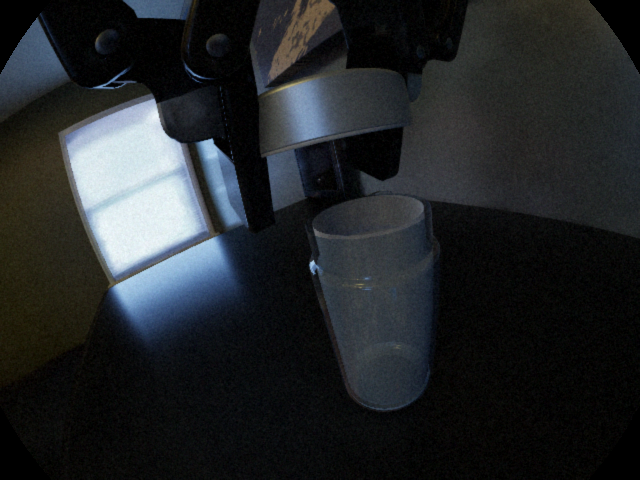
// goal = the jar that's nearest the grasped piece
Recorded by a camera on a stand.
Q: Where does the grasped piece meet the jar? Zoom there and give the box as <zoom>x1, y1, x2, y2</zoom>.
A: <zoom>200, 70, 550, 420</zoom>
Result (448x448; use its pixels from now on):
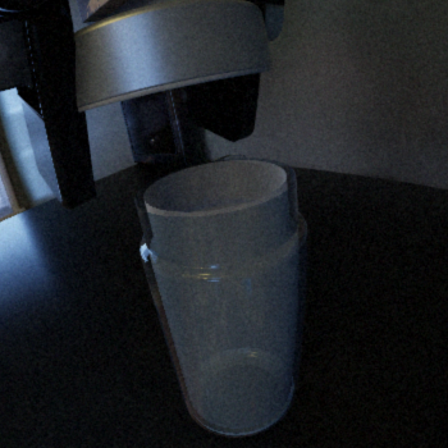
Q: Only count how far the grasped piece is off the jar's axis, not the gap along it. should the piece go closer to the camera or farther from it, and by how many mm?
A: farther from the camera, 5 mm
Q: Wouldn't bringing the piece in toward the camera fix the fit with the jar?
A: No
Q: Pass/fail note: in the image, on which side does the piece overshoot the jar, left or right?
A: Left
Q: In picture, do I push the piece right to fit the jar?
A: Yes
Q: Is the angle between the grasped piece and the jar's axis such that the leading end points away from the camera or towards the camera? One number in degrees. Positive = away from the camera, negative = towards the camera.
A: +0.2
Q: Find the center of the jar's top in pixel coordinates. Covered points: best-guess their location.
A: [221, 223]
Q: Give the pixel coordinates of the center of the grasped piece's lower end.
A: [167, 88]
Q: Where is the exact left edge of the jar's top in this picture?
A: [140, 237]
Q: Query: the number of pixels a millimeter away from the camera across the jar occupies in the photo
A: 1.7
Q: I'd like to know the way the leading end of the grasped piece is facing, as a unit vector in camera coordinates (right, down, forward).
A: [0.23, 0.89, 0.38]
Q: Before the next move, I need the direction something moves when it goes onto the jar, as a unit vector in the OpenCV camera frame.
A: [0.22, 0.90, 0.38]
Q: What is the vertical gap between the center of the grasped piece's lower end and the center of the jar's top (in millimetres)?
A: 35 mm
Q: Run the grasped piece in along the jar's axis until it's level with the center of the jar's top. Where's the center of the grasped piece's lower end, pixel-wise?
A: [198, 235]
